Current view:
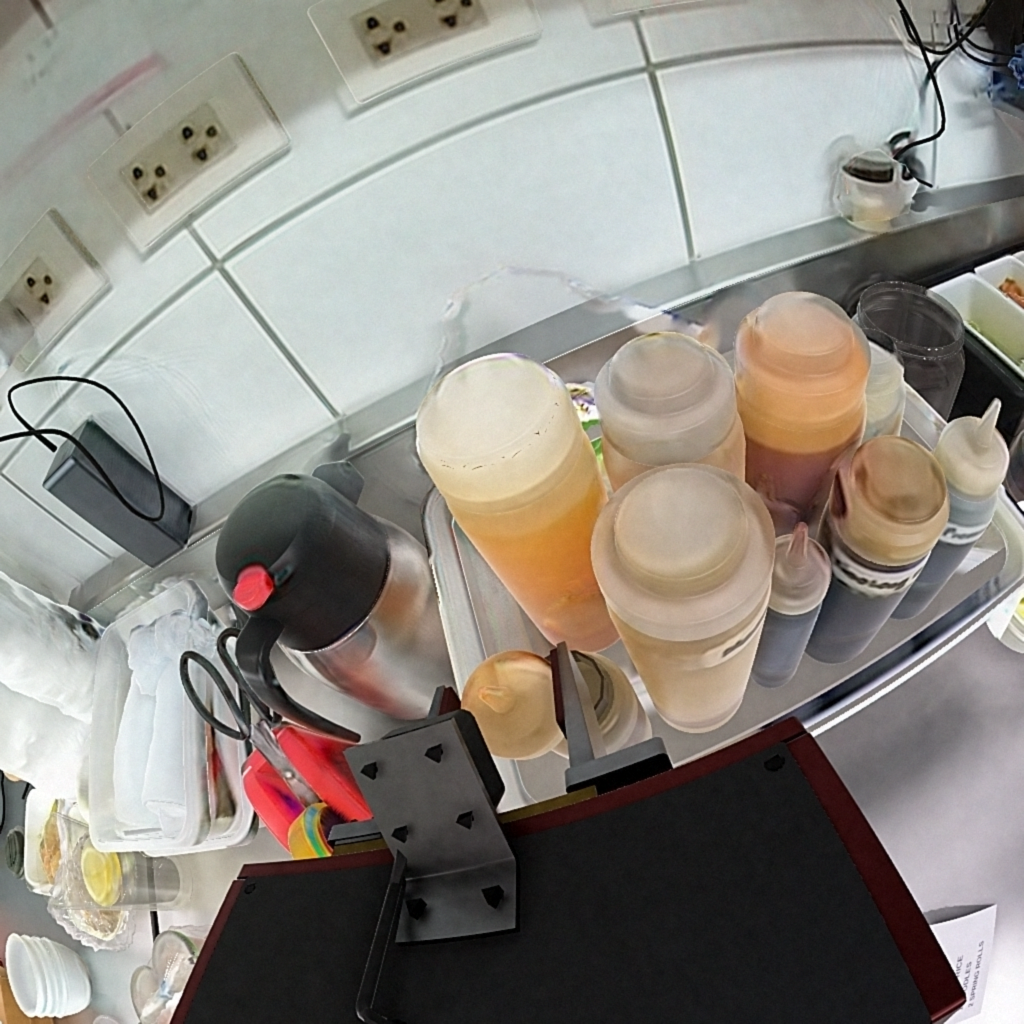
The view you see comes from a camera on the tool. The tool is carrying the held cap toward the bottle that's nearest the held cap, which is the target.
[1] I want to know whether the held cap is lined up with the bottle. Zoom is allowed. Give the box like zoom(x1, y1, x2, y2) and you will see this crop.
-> zoom(390, 610, 600, 820)
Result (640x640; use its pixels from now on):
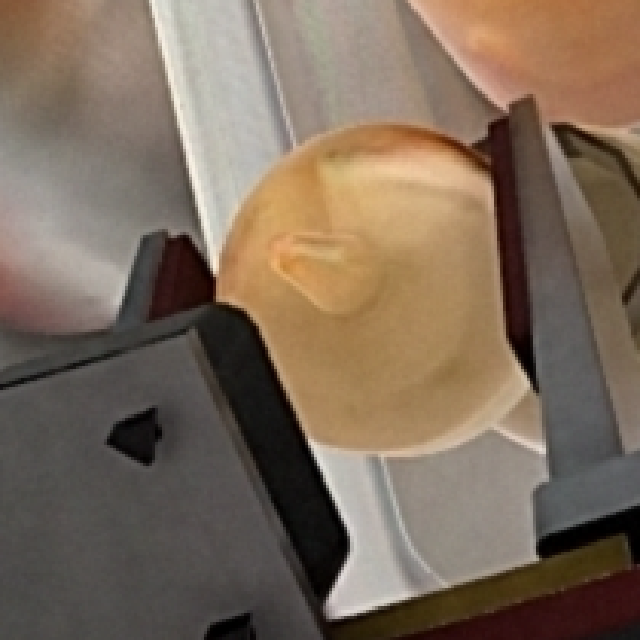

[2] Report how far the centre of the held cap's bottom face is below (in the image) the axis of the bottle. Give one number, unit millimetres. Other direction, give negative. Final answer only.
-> 13.4

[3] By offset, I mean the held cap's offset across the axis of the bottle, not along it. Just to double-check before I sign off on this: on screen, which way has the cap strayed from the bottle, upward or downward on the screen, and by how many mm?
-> Downward, 13.4 mm

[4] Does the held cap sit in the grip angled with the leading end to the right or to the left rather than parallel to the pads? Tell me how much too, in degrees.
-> 1° right

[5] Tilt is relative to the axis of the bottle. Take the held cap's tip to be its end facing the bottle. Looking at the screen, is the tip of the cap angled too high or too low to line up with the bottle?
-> Too high

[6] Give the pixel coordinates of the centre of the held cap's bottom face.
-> (404, 297)

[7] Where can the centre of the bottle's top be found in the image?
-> (529, 238)

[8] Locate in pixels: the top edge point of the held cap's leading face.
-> (397, 142)

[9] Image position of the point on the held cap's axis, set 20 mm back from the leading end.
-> (350, 276)

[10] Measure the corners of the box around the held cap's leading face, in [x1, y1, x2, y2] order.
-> [255, 141, 563, 457]

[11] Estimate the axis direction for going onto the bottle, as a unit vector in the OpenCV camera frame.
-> [0.34, 0.55, 0.77]

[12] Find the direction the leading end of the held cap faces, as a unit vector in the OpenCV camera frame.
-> [0.34, 0.46, 0.82]

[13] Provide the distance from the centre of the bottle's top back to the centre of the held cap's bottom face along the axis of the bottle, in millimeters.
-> 24.1

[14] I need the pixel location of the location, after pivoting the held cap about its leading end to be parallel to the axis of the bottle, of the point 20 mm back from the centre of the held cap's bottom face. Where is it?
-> (350, 260)

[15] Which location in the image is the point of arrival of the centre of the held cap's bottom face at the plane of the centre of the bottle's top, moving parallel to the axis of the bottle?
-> (458, 334)

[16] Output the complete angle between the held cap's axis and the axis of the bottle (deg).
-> 6
